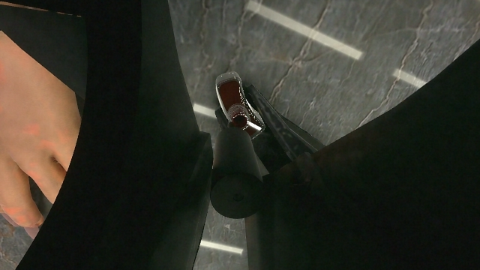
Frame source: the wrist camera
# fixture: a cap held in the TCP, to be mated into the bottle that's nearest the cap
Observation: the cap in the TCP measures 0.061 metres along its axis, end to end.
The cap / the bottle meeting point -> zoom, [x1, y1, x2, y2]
[170, 80, 270, 180]
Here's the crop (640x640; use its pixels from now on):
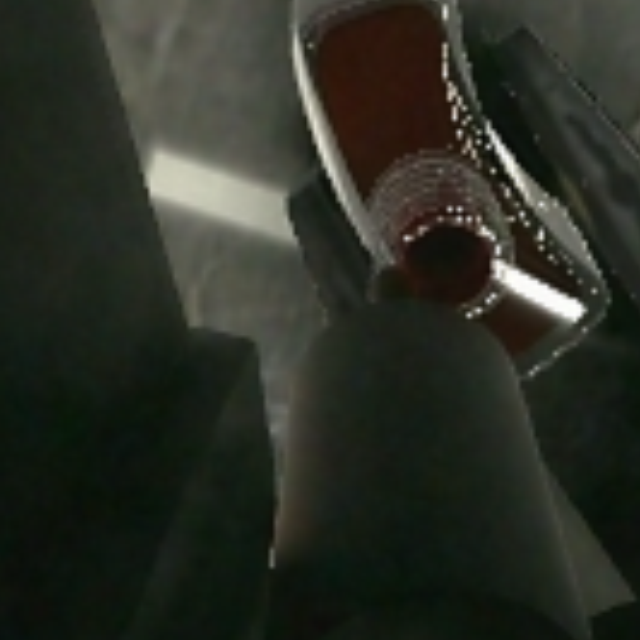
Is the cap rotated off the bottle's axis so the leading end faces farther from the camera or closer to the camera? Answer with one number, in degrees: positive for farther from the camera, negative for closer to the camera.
3.6
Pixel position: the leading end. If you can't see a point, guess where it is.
[392, 284]
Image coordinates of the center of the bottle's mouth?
[446, 266]
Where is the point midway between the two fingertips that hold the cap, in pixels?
[413, 584]
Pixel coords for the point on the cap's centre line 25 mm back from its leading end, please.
[402, 406]
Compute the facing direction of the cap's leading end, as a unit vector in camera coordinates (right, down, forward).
[-0.06, -0.36, 0.93]
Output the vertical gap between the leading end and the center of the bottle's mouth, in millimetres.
2.6
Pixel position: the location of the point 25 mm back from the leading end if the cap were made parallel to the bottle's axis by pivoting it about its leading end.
[405, 427]
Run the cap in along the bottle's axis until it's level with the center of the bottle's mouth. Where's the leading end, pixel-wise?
[391, 272]
